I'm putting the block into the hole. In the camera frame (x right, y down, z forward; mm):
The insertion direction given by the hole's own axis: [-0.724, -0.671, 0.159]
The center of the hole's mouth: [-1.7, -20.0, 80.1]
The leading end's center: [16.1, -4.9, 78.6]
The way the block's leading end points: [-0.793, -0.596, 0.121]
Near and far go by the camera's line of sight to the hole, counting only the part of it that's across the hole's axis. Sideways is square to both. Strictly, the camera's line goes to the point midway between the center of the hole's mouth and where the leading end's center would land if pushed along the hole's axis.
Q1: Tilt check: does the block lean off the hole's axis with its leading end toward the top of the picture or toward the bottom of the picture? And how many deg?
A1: 5° down
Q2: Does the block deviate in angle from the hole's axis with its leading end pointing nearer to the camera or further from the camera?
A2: nearer
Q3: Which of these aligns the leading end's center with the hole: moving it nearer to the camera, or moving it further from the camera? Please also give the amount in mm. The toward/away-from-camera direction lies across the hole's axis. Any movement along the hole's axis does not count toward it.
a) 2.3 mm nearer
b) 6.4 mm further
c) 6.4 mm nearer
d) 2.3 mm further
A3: a
